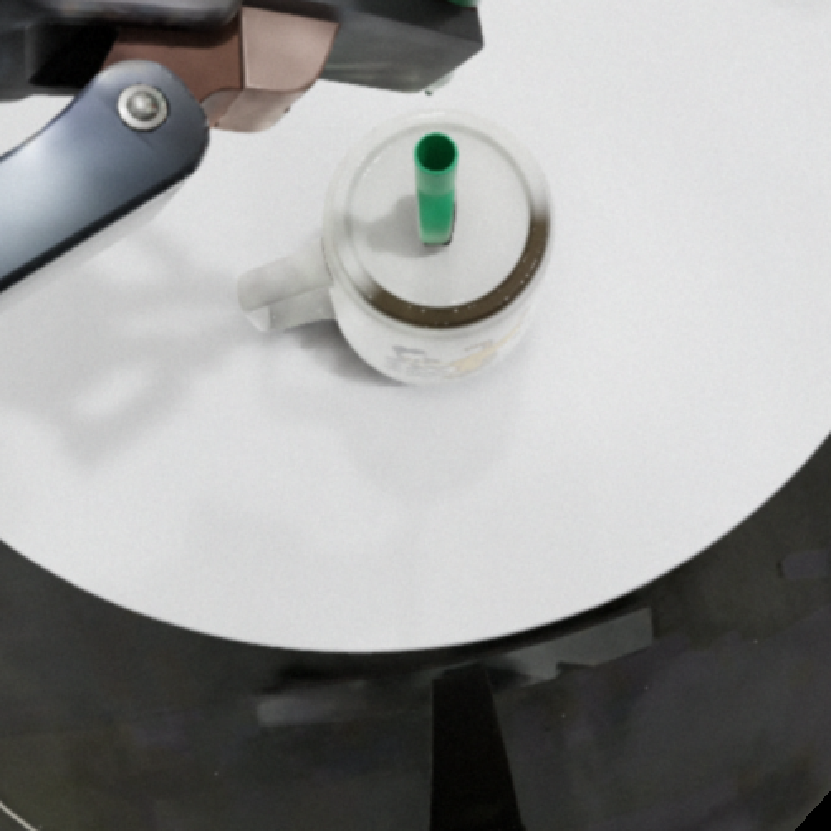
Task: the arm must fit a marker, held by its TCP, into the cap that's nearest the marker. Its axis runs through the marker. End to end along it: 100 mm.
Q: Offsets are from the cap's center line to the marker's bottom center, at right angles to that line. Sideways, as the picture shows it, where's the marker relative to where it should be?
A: Too far left

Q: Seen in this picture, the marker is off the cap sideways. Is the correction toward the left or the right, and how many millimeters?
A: Toward the right, 1.6 mm

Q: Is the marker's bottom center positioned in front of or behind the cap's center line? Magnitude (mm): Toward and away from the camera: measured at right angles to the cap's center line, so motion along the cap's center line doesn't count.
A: Behind, 6.6 mm

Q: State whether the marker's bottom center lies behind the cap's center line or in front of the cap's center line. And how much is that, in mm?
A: Behind, 6.6 mm
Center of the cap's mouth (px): [436, 152]
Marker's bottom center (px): [428, 95]
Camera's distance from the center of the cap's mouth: 14.9 cm
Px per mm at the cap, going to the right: 4.2
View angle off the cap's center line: 24 deg
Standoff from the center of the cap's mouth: 15.3 mm
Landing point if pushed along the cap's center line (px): [429, 126]
